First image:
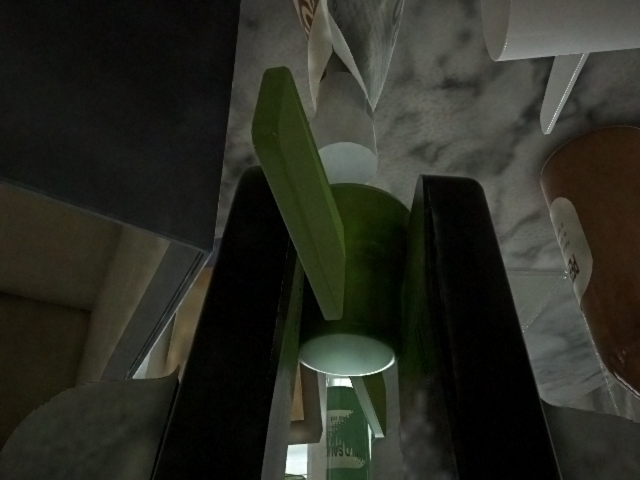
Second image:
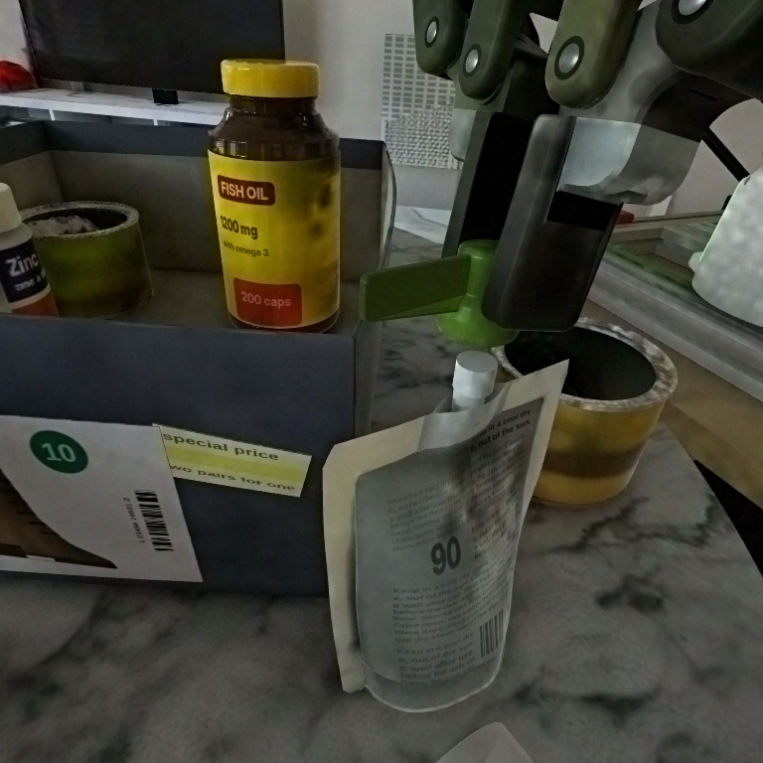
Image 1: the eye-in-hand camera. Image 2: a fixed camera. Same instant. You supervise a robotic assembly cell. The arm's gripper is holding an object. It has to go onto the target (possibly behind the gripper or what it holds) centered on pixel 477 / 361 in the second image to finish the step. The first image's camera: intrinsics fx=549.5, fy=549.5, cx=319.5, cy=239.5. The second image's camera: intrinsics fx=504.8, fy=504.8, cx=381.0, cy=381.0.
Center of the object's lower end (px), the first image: (348, 218)
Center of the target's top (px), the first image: (343, 167)
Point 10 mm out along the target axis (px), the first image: (345, 223)
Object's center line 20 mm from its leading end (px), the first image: (343, 352)
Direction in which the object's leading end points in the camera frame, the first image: [0.06, -0.79, 0.61]
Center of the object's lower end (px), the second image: (476, 336)
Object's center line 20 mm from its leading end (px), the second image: (490, 247)
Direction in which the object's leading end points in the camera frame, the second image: [-0.05, 0.87, 0.49]
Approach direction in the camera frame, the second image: [-0.05, 0.83, 0.56]
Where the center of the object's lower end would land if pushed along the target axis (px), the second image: (471, 363)
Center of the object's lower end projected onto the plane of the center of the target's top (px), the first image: (346, 177)
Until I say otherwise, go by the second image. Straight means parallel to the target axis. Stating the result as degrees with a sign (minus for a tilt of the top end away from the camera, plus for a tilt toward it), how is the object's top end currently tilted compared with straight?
-5°
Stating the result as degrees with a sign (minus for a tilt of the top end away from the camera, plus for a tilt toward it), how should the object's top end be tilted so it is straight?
+5°
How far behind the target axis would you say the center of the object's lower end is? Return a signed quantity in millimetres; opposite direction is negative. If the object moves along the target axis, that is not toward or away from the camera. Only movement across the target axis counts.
-2
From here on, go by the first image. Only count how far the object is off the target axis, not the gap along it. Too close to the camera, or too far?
Too far.
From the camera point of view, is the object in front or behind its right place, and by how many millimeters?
Behind, 2 mm
